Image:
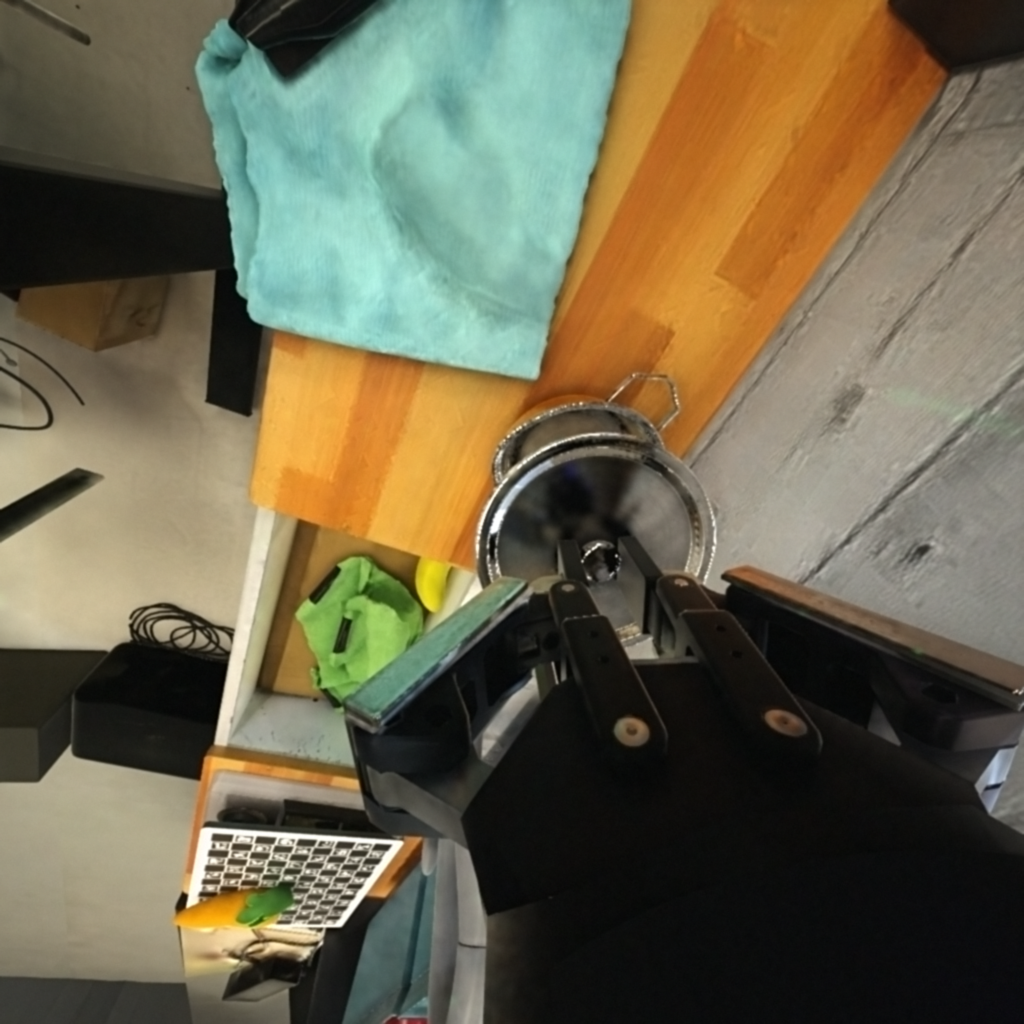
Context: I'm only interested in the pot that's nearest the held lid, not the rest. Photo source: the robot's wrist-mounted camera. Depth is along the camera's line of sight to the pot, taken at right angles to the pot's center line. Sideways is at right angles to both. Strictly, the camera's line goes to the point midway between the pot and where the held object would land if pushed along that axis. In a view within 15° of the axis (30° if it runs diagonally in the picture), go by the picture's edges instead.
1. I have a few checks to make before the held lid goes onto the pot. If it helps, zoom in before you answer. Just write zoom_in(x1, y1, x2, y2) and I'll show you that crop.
zoom_in(350, 270, 770, 690)
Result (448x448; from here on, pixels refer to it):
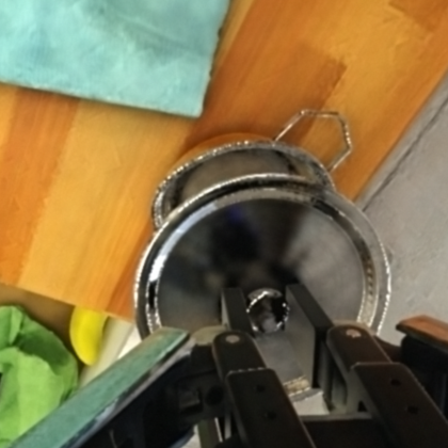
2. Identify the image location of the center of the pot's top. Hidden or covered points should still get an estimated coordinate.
(245,228)
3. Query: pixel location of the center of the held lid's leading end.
(259,299)
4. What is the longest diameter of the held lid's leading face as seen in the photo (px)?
219
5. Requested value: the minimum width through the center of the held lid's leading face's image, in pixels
196
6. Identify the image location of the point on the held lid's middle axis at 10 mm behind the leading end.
(264,310)
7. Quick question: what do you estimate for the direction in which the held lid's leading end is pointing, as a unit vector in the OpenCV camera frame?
[-0.01, -0.32, 0.95]
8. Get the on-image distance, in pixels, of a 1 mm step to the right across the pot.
1.9
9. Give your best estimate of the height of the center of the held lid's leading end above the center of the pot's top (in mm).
73.0
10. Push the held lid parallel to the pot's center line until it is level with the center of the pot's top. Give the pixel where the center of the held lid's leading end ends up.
(230,215)
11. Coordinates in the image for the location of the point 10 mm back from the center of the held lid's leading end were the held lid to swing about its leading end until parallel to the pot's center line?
(265,315)
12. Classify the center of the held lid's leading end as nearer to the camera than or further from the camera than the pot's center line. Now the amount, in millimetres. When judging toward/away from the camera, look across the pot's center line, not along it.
10.9 mm nearer
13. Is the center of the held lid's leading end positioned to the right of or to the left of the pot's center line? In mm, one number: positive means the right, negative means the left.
-5.0
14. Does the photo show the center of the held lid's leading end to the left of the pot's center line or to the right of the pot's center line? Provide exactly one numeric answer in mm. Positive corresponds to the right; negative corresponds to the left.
-5.0
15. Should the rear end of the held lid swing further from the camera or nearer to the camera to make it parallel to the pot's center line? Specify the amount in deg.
13.4° further
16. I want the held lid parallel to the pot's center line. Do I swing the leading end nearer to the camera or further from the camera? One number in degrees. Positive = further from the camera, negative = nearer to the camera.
-13.4
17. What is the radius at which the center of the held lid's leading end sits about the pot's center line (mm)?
12.0
